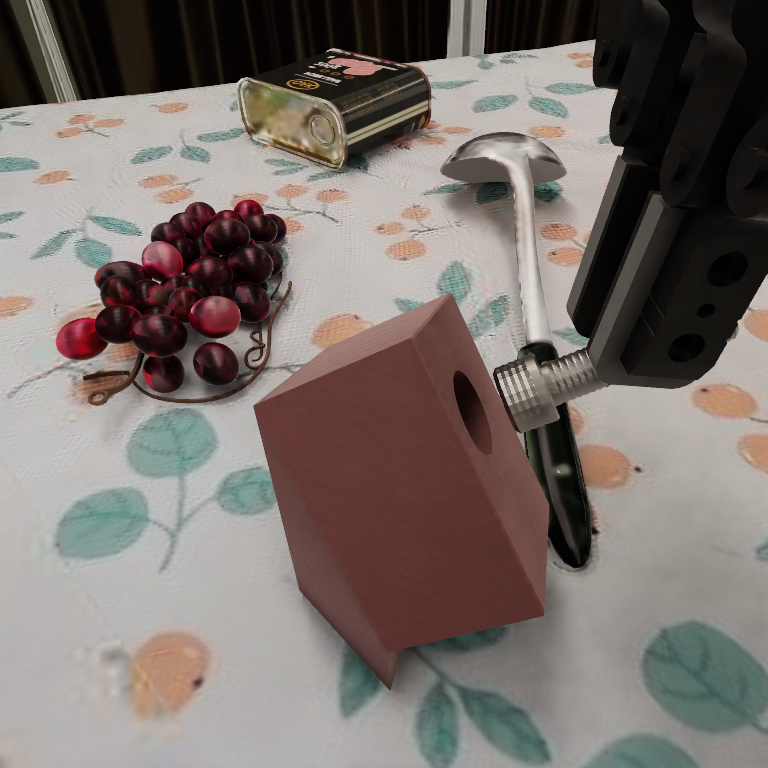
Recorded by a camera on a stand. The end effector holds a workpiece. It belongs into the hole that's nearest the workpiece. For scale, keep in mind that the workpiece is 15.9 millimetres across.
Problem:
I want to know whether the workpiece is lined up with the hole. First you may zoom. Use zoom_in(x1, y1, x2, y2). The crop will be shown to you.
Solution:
zoom_in(400, 320, 600, 520)
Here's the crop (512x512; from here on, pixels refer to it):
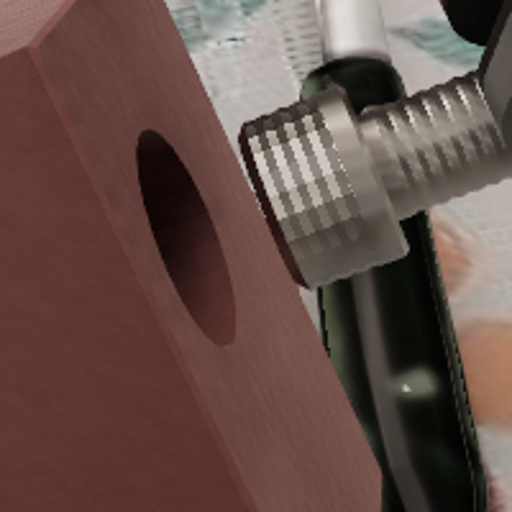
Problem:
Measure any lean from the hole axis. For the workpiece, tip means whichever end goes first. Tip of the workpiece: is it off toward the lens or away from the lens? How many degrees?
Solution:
Toward the lens, 8.2°
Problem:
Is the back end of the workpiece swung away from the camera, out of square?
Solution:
Yes
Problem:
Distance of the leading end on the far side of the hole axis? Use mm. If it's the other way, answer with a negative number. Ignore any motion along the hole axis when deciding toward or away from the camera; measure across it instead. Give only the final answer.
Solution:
-0.6
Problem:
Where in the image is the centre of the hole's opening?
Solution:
x=188, y=237
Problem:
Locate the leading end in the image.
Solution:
x=267, y=209
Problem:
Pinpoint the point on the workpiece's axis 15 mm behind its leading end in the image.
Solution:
x=432, y=146
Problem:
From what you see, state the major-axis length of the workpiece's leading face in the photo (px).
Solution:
182 px
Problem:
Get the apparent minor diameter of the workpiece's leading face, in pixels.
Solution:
12 px
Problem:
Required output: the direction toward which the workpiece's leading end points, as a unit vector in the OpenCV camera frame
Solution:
[-0.90, 0.37, 0.23]
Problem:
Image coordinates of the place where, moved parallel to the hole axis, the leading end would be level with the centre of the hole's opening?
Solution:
x=187, y=239
